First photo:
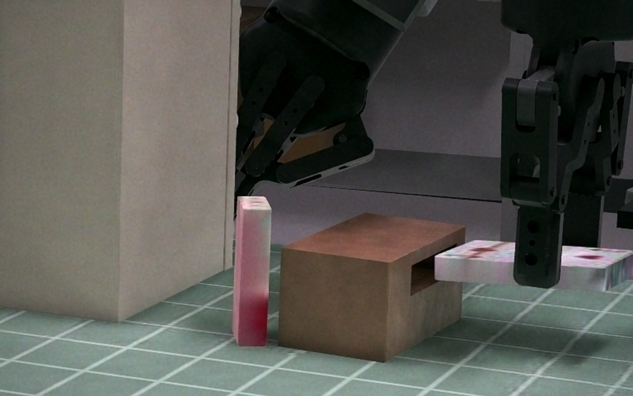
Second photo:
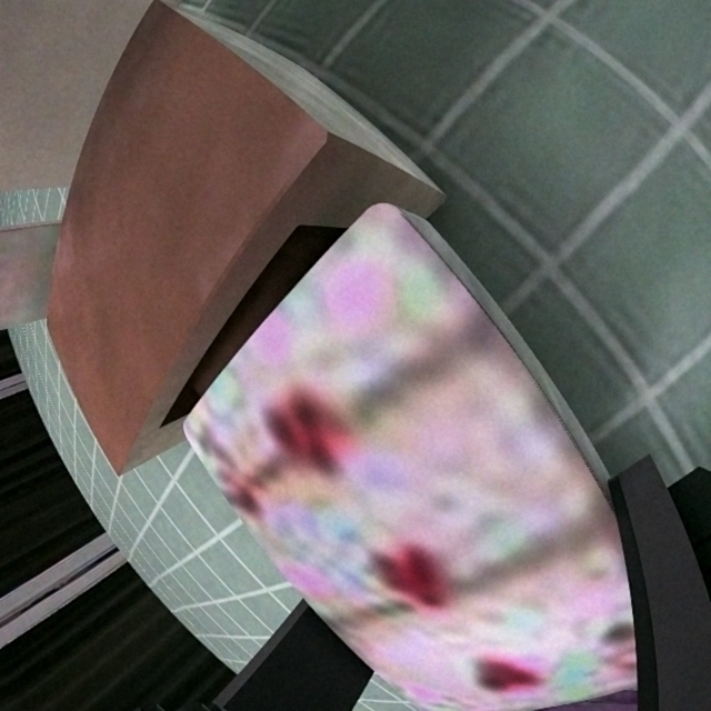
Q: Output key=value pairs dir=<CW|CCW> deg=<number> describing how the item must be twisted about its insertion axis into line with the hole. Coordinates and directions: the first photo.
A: dir=CCW deg=1.9

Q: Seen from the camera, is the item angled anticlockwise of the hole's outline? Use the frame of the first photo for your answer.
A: No

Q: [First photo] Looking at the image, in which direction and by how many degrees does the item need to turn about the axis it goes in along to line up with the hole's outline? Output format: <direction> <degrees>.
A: counterclockwise 1.9

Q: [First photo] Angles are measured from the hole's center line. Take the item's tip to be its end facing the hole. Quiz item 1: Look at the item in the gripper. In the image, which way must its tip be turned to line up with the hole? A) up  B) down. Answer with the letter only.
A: A

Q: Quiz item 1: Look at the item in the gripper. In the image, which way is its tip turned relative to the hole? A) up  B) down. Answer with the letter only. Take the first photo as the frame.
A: B

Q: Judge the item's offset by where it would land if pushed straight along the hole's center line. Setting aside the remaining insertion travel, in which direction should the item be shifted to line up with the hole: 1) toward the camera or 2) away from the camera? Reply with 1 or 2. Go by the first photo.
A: 1

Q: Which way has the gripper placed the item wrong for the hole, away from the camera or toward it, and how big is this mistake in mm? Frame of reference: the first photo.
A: Away from the camera, 11.2 mm.

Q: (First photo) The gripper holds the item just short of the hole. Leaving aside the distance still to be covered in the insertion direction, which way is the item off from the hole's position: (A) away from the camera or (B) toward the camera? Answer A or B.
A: A

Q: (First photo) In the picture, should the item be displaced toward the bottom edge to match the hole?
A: Yes

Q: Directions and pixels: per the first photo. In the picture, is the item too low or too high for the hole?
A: It's too high in the picture.

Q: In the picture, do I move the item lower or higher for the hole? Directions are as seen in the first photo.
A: Move it lower in the picture.
